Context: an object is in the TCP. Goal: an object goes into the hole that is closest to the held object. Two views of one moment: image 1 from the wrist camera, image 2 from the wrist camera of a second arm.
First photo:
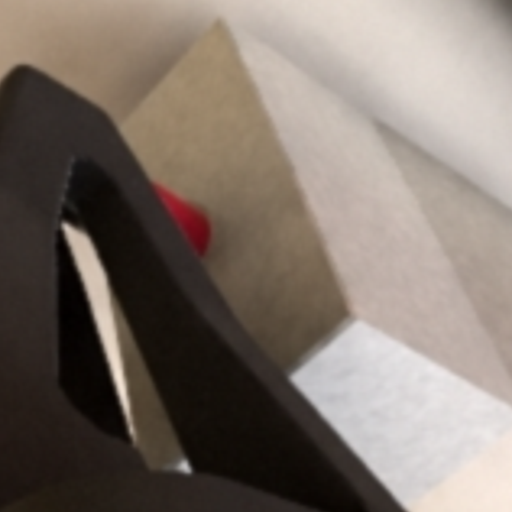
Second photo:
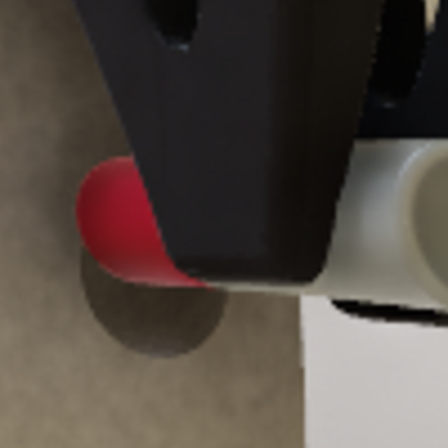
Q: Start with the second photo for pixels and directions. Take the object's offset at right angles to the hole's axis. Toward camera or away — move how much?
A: 3 mm away from the camera.
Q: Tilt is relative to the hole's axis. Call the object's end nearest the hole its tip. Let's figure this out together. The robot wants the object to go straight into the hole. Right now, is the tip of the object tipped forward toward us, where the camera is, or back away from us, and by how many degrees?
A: Back away from us, 2.9 degrees.
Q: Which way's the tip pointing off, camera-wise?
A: Away from the camera.
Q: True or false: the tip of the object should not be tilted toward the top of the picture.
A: False
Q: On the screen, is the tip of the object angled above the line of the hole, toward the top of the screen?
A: No
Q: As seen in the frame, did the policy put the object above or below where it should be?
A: Above
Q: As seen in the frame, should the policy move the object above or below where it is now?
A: Below
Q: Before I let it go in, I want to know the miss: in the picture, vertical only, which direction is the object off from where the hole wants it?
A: Up
